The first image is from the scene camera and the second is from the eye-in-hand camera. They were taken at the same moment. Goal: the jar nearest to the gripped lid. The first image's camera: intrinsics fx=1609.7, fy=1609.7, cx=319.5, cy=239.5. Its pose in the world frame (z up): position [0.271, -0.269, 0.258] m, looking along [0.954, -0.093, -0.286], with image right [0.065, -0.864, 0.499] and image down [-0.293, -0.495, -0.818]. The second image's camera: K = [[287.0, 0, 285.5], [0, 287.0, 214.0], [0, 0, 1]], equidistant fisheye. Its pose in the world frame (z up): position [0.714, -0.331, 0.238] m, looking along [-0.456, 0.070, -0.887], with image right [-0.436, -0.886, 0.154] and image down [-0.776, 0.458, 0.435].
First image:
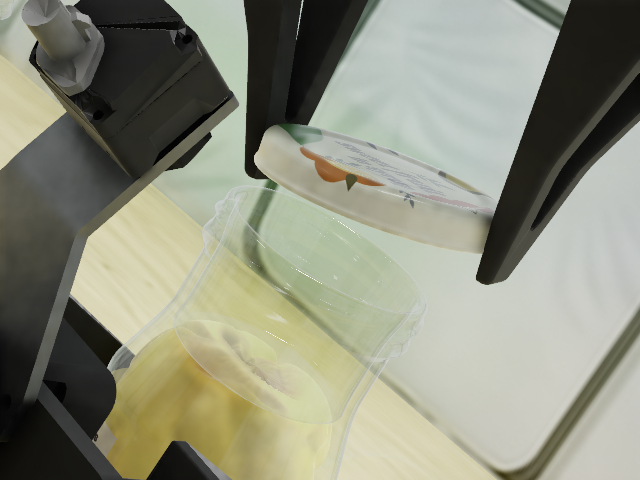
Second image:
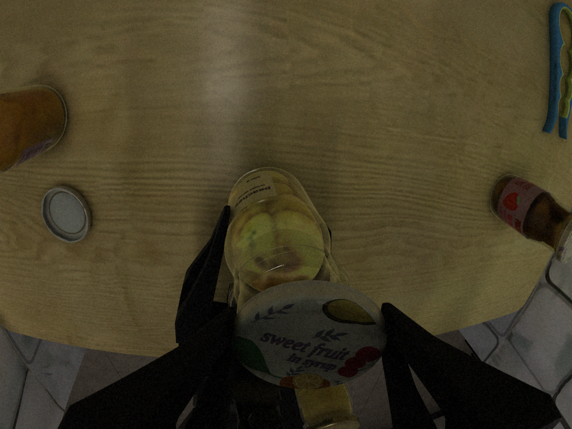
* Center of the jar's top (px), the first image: (330, 247)
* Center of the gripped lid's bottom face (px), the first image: (375, 203)
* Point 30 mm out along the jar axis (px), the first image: (396, 139)
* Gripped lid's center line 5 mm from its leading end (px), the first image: (383, 182)
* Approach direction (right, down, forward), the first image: [-0.50, 0.82, 0.29]
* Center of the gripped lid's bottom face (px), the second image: (309, 336)
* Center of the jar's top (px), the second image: (293, 312)
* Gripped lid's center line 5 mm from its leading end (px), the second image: (309, 346)
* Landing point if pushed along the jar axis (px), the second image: (301, 310)
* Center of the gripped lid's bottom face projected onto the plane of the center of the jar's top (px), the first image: (342, 256)
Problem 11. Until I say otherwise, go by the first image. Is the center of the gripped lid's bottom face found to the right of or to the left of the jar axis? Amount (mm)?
Right, 3.5 mm
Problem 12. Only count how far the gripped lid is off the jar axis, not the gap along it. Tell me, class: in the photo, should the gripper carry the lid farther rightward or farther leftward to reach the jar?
It should carry it farther leftward.
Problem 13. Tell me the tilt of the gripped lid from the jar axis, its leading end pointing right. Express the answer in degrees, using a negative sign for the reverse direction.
11
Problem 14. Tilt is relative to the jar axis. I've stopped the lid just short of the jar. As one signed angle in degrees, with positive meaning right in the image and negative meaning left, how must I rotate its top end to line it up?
11°
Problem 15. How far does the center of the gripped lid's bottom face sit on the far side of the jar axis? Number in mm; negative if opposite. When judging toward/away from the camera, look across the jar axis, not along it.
-0.7
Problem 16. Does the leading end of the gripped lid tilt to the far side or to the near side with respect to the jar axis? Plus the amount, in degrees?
Near side, 4°
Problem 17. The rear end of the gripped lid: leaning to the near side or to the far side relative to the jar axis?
Far side
